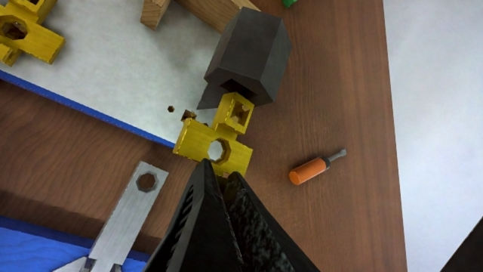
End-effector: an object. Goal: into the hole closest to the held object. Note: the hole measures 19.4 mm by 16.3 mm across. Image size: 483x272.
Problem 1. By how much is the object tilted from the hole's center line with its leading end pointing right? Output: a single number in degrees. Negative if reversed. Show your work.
Leading end at (239, 99)
30 mm back along its center line: (222, 145)
If it were straight, that would be at (222, 144)
The difference has a component of 0.3 px right
At about 1.72 px/mm, that's 0.3 / 1.72 = 0.2 mm
Its tail end leans asin(0.2 / 30) = 0° that way
=> 0
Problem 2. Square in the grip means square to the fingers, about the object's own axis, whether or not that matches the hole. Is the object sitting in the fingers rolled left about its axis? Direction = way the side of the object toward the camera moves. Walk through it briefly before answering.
Across its leading end, its midline runs from (229, 92) to (248, 105)
Square in the fingers, that would run from (227, 93) to (249, 105)
So it's rolled about 11° right
=> no
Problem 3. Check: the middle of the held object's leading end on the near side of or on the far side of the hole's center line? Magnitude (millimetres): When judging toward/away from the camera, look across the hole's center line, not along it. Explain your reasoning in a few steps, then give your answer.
Leading end at (239, 99), hole at (238, 90)
Gap along the axis ≈ 3.3 mm
Pushed straight in, it lands at (240, 94)
Its miss has a component of 3.1 px to the far side
Scale that way ≈ 0.68 px/mm
Offset = 3.1 / 0.68 = 4.6 mm
=> 4.6 mm to the far side
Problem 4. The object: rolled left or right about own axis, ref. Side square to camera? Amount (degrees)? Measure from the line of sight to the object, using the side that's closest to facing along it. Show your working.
Across its leading end, its midline runs from (229, 92) to (248, 105)
Square to the camera, that would run from (226, 94) to (251, 103)
So it's rolled about 33° right
=> 33 deg right
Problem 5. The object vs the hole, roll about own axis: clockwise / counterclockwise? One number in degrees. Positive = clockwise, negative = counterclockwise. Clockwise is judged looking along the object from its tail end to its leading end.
10
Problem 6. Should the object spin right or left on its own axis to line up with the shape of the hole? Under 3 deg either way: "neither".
left
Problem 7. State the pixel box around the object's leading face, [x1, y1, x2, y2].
[223, 91, 254, 106]
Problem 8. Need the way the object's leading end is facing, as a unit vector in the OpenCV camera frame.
[0.32, -0.92, 0.22]
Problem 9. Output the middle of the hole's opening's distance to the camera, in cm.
13.2 cm
